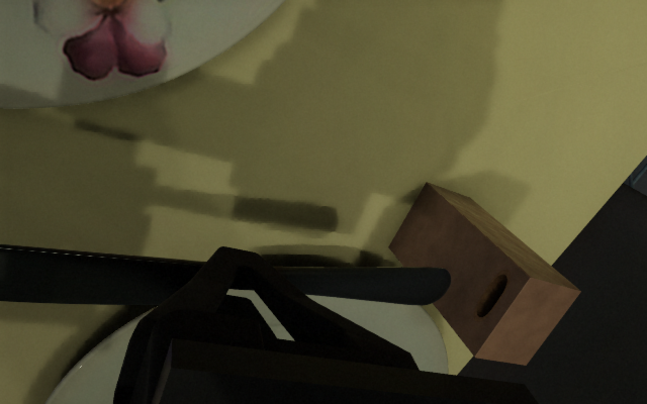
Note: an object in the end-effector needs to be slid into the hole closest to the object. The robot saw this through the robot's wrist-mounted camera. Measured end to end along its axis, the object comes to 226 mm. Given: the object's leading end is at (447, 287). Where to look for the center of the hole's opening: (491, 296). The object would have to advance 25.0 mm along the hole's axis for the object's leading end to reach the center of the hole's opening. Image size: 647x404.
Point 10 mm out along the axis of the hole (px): (477, 292)
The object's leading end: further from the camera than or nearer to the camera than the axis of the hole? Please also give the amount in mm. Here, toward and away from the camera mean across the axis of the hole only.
3.6 mm further
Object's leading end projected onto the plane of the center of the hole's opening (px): (485, 296)
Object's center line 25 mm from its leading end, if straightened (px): (406, 277)
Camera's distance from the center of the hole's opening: 26.7 cm
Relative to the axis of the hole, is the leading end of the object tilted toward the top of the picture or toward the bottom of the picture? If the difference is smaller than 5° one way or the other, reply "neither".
Up
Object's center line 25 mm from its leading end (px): (407, 286)
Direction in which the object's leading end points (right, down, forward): [0.83, 0.12, 0.55]
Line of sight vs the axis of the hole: 41.6°
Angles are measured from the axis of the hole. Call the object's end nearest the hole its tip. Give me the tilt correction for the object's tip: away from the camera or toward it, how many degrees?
Toward the camera, 3.9°
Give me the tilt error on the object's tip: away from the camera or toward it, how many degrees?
Away from the camera, 3.9°
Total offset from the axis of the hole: 3.7 mm
